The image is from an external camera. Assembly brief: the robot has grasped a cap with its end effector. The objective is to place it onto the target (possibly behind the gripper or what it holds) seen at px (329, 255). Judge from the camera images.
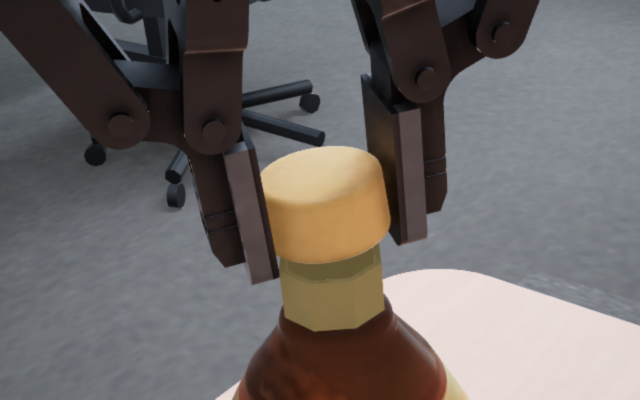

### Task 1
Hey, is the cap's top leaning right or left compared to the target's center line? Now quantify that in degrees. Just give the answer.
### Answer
Left, 4 degrees

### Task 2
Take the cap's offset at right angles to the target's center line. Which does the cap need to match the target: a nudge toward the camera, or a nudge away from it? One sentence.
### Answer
It needs a nudge toward the camera.

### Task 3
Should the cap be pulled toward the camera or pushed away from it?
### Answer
pulled

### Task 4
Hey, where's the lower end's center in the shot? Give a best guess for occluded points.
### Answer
(327, 231)

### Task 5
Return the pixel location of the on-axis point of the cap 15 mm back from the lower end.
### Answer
(318, 176)

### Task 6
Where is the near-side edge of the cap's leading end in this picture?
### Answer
(331, 264)

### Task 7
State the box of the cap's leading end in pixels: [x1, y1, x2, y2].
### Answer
[265, 200, 391, 266]

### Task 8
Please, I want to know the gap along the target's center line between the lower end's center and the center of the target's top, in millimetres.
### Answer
2 mm

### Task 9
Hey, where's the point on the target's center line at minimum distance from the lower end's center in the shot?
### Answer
(328, 247)

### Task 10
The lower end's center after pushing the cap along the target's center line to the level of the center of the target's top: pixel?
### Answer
(328, 239)
